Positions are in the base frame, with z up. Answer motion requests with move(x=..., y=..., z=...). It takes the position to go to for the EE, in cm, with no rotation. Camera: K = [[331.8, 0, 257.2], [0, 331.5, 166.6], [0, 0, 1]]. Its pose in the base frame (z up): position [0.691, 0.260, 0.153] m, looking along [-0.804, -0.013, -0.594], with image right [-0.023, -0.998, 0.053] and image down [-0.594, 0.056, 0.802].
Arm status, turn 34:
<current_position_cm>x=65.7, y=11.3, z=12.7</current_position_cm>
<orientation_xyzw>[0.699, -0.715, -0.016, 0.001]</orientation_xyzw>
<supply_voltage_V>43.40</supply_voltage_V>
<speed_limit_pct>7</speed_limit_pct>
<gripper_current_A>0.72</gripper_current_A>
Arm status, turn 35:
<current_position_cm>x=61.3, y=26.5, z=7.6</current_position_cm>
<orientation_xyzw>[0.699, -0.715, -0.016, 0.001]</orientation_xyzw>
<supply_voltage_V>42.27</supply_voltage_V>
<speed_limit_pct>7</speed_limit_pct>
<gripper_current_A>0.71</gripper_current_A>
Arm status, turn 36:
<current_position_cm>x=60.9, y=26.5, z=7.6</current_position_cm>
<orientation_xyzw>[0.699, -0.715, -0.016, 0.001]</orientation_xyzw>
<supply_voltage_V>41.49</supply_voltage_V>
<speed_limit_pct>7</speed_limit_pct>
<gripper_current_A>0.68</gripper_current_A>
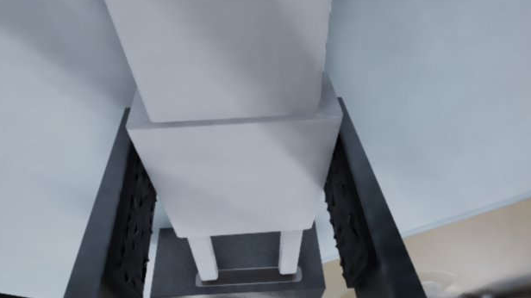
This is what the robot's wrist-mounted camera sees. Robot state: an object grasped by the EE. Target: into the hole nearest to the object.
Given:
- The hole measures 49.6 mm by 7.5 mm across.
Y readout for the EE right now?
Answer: 26.5 cm
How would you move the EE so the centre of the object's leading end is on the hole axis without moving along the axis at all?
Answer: move(x=60.9, y=26.5, z=7.6)
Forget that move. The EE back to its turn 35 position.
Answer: move(x=61.3, y=26.5, z=7.6)
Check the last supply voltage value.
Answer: 41.49 V
